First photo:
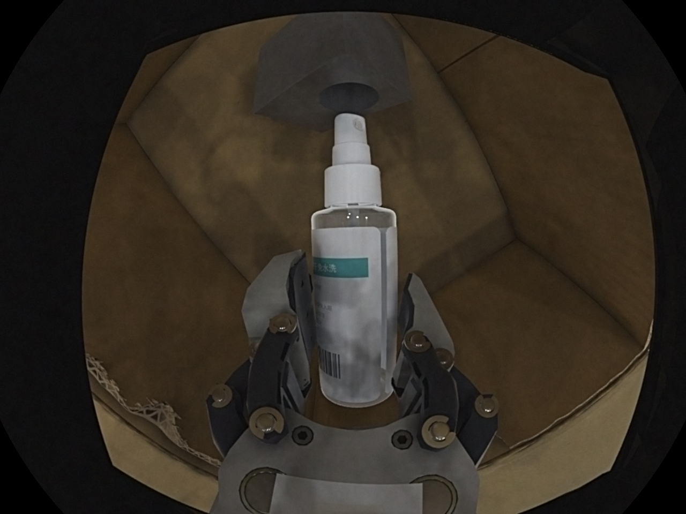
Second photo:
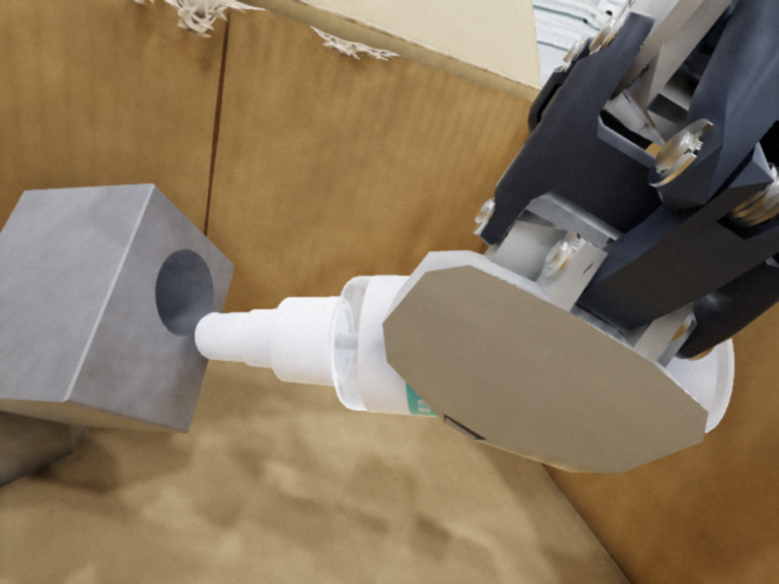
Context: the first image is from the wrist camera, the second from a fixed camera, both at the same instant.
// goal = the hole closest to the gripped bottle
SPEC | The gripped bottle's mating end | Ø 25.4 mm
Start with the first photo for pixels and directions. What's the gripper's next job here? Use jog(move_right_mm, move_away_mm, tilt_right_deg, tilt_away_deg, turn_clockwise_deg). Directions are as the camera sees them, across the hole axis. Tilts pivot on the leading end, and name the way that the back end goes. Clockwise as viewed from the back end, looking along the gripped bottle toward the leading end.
jog(0.0, -14.8, 0, -1, 0)
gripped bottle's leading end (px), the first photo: (349, 118)
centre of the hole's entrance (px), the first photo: (348, 98)
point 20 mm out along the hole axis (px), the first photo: (350, 138)
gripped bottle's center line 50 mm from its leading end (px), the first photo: (353, 217)
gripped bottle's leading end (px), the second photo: (208, 335)
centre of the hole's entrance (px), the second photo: (187, 293)
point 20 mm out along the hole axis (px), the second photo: (246, 293)
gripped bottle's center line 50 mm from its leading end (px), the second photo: (359, 342)
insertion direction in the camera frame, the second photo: [-0.98, 0.00, 0.20]
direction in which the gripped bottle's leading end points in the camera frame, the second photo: [-0.98, -0.02, 0.20]
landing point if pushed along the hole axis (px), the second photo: (199, 335)
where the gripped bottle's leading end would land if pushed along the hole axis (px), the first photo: (349, 113)

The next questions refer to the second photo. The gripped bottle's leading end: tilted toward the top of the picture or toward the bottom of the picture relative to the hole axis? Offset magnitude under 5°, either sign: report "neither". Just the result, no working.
neither
